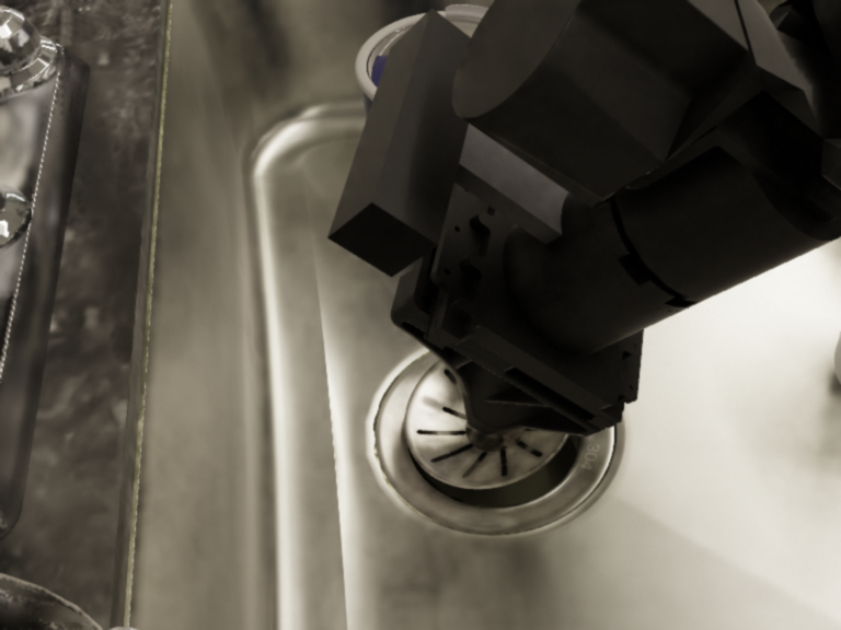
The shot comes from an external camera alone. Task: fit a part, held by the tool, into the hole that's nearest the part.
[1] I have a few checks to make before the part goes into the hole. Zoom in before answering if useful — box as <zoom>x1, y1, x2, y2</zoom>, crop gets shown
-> <zoom>270, 110, 790, 630</zoom>
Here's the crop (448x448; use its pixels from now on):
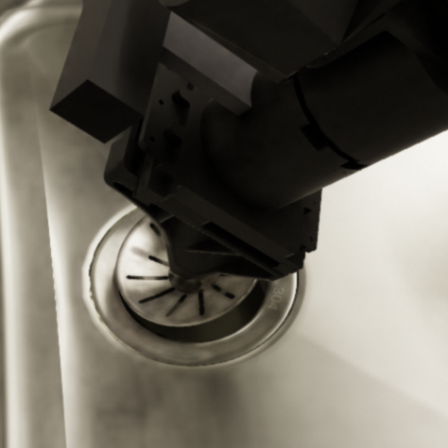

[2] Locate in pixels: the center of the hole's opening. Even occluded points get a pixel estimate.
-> x=192, y=272

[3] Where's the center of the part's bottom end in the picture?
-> x=195, y=272

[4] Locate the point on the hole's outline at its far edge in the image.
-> x=188, y=190

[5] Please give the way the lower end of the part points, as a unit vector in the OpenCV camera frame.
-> [0.30, 0.62, 0.73]

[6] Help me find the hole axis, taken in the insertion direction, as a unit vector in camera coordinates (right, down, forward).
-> [0.08, 0.66, 0.74]

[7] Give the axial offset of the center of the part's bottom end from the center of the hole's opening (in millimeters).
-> 5.4

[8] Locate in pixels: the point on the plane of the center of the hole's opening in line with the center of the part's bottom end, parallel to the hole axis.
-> x=195, y=278

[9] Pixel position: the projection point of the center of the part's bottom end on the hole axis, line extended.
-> x=192, y=266

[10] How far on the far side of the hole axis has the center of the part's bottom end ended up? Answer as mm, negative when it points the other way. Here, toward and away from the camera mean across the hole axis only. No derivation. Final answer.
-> -4.4

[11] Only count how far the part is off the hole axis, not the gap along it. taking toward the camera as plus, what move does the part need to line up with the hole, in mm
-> -4.4 mm

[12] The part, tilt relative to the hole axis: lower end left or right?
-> Right

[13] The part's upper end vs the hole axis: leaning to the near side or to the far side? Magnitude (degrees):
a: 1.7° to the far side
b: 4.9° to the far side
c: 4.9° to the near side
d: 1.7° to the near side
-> d

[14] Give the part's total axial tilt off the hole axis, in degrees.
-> 12.9
